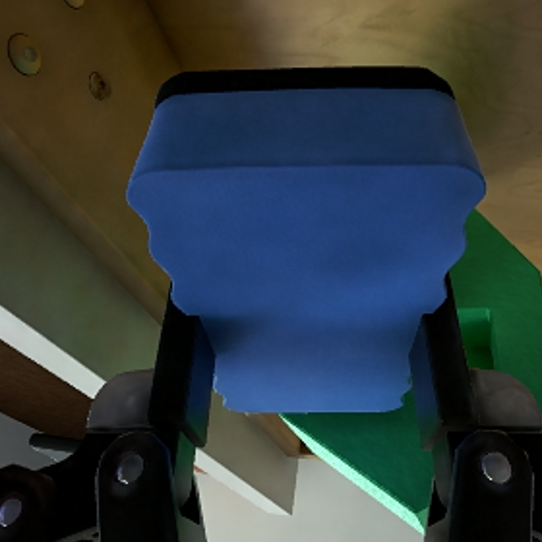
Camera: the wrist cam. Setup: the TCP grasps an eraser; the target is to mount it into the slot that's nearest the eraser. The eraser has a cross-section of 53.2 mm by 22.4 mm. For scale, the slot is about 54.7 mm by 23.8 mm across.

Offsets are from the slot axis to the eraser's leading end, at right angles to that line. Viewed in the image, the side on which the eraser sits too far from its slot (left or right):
Left
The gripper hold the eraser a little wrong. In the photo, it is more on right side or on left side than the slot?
Left side
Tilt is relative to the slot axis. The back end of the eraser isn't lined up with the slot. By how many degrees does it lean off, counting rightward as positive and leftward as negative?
+12.7°
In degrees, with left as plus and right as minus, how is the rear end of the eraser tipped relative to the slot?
-12.7°
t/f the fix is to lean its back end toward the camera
false
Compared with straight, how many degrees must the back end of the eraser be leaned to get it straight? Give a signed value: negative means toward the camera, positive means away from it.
+6.3°
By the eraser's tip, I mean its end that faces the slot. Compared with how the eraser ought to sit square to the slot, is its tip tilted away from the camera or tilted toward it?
Away from the camera
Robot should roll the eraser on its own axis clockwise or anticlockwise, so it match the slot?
clockwise
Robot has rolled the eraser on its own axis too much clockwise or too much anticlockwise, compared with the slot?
anticlockwise
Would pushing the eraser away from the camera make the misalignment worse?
No
